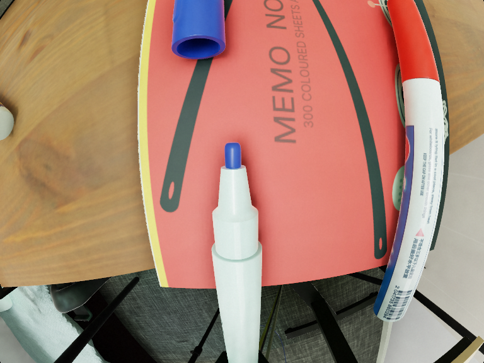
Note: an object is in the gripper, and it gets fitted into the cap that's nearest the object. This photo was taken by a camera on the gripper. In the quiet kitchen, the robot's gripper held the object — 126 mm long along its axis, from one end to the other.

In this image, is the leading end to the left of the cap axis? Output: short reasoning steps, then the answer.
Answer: Leading end at (232, 142), cap at (198, 48)
Gap along the axis ≈ 27.6 mm
Pushed straight in, it lands at (228, 39)
Its miss has a component of 30.0 px right
Scale that way ≈ 3.75 px/mm
Offset = 30.0 / 3.75 = 8.0 mm
Final answer: No
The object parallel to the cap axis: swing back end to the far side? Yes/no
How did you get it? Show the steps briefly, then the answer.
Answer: Leading end at (232, 142)
50 mm back along its center line: (239, 296)
If it were straight, that would be at (241, 308)
The difference has a component of 12.0 px to the far side
At about 1.97 px/mm, that's 12.0 / 1.97 = 6.1 mm
Its back end leans asin(6.1 / 50) = 7° that way, so its leading end points to the near side
Final answer: No
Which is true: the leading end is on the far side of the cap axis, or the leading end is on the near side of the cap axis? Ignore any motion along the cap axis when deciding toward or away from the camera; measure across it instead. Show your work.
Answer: Leading end at (232, 142), cap at (198, 48)
Gap along the axis ≈ 27.6 mm
Pushed straight in, it lands at (228, 39)
Its miss has a component of 8.6 px to the near side
Scale that way ≈ 1.7 px/mm
Offset = 8.6 / 1.7 = 5.1 mm
Final answer: Near side
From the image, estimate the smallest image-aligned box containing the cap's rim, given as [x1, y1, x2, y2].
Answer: [176, 38, 220, 57]
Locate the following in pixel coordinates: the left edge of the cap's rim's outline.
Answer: (176, 50)
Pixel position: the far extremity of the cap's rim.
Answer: (199, 57)
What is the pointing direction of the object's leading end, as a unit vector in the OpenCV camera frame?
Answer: [-0.03, -0.96, -0.28]
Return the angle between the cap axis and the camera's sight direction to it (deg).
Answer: 62°
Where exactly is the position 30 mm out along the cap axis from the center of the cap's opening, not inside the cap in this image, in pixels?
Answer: (200, 154)
